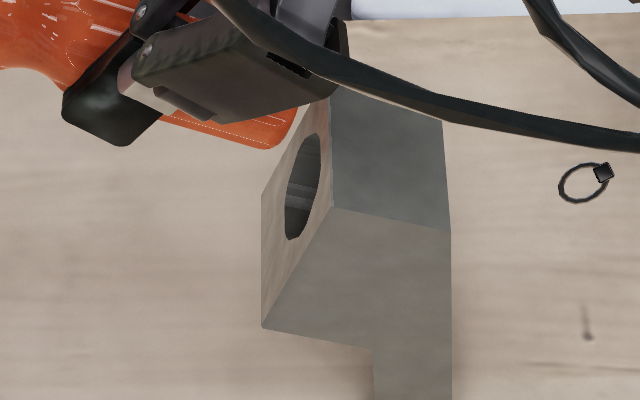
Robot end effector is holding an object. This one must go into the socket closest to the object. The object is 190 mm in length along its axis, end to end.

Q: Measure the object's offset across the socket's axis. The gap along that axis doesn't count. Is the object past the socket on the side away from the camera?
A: Yes

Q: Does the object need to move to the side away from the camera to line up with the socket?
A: No

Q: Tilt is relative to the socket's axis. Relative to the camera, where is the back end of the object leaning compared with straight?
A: Away from the camera

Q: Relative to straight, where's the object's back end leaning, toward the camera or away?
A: It's leaning away from the camera.

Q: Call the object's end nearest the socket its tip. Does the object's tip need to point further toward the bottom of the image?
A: No

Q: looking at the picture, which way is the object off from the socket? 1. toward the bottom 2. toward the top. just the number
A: 2

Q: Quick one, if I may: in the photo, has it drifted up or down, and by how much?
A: Up, 21.7 mm

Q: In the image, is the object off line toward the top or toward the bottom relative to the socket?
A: Toward the top
